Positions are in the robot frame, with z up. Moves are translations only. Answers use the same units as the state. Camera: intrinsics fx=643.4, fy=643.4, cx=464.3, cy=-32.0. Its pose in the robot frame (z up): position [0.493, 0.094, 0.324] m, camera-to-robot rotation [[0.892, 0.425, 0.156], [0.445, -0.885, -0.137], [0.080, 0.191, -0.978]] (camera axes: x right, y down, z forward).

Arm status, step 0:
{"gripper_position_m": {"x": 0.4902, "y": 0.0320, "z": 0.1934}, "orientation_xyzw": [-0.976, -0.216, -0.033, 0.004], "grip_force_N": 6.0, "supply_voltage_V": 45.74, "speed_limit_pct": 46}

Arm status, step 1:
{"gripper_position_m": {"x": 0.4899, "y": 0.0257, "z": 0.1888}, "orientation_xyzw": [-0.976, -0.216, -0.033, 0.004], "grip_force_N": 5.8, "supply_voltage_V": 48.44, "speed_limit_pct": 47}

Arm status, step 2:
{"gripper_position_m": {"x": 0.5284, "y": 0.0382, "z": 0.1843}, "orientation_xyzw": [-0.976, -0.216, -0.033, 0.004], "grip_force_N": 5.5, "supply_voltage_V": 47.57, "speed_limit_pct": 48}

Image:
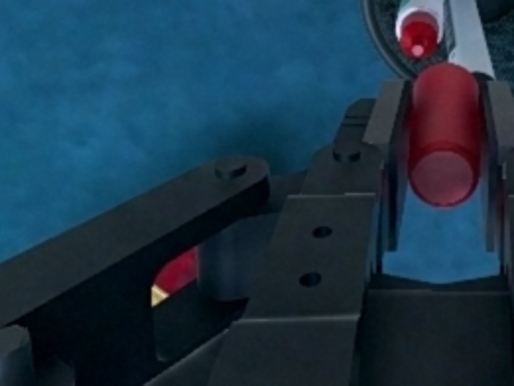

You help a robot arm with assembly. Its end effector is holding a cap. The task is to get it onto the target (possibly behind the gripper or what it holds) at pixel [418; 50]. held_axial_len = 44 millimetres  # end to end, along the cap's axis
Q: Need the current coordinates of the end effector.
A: {"x": 0.5284, "y": 0.0382, "z": 0.1843}
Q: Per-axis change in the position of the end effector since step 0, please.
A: {"x": 0.0382, "y": 0.0062, "z": -0.0091}
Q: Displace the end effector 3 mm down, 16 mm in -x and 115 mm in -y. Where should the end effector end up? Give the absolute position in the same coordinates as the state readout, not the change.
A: {"x": 0.5124, "y": -0.0768, "z": 0.1813}
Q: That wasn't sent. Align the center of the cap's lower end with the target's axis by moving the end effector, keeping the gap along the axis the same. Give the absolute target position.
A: {"x": 0.5209, "y": 0.0374, "z": 0.1843}
